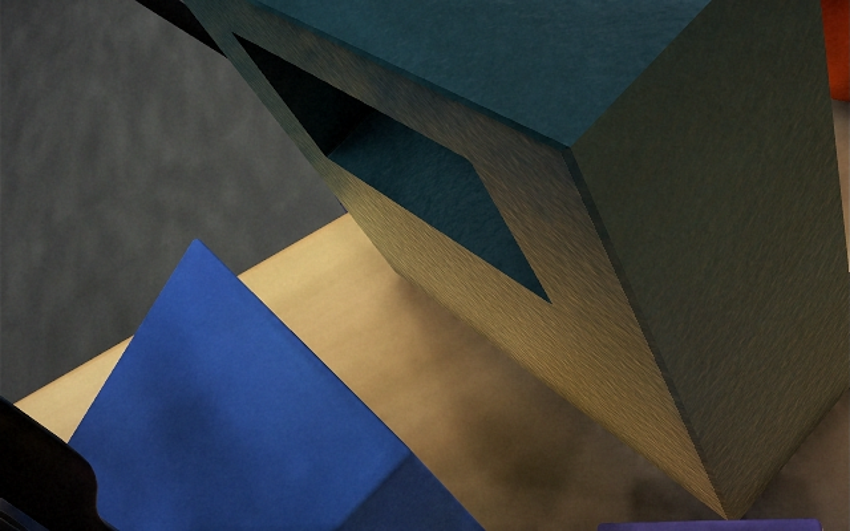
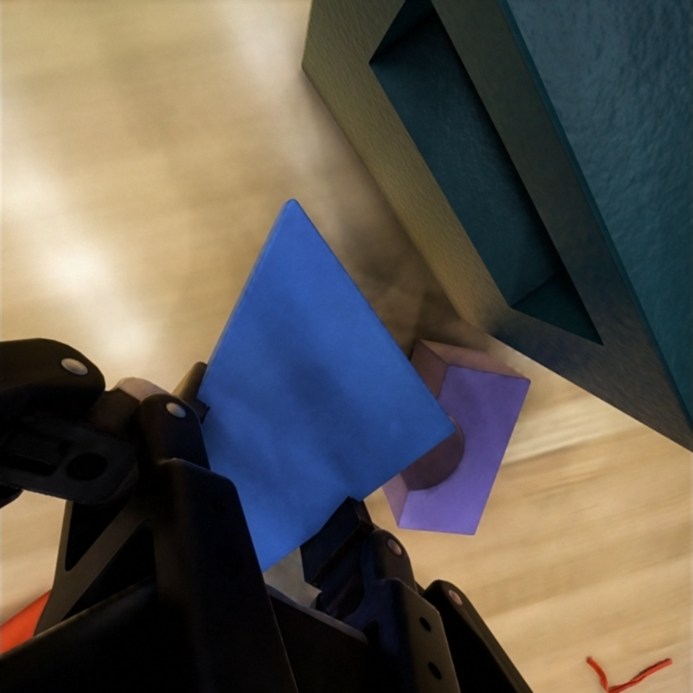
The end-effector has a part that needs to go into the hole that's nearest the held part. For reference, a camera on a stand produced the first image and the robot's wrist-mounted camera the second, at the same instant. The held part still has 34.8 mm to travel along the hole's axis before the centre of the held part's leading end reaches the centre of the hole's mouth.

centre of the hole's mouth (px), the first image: (379, 157)
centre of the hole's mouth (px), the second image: (479, 196)
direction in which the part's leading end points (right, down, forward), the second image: [0.80, -0.60, -0.03]
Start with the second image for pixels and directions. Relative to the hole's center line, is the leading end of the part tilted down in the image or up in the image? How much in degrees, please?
down, 0.2°
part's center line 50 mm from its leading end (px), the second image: (229, 415)
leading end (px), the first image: (335, 376)
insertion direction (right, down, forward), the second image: [0.80, -0.60, -0.06]
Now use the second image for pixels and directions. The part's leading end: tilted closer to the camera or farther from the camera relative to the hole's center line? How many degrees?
farther, 1.9°
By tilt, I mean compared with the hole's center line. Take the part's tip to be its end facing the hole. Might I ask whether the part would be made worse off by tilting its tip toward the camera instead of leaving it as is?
No
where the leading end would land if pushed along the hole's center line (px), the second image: (468, 237)
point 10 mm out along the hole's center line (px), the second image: (443, 223)
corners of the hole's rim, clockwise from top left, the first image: (229, 29), (469, 159), (553, 305), (325, 156)
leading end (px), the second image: (368, 311)
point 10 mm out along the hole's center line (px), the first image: (342, 195)
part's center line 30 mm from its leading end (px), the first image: (215, 494)
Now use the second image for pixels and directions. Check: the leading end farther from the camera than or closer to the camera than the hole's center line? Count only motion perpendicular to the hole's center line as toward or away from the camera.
farther
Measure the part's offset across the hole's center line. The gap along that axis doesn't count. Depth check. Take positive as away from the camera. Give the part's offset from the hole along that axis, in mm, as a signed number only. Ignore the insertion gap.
+22
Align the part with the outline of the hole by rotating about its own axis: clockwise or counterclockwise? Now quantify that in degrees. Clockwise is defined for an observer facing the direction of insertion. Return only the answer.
counterclockwise, 0.7°
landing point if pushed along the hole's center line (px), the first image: (461, 245)
